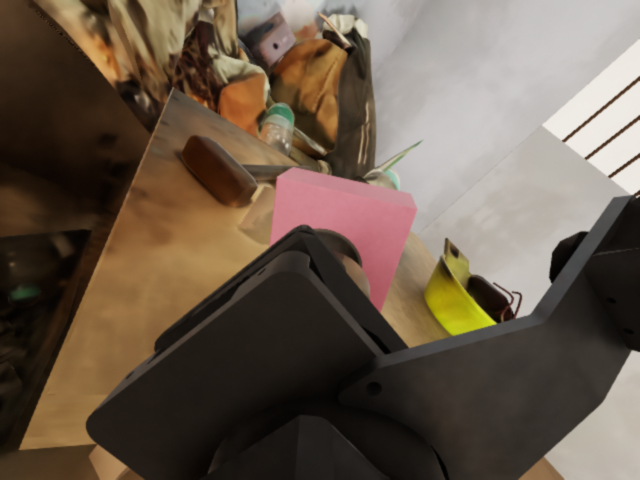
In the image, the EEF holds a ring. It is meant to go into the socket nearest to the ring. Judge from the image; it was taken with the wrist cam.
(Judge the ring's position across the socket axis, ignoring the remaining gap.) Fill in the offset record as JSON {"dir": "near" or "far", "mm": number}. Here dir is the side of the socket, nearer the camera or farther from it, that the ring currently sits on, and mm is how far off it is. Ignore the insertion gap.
{"dir": "near", "mm": 9.5}

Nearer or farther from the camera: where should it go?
farther

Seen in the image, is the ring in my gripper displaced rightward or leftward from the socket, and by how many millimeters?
Rightward, 7.2 mm

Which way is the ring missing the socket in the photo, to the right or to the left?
It's missing it to the right.

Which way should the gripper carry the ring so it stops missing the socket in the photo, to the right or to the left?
It should carry it to the left.
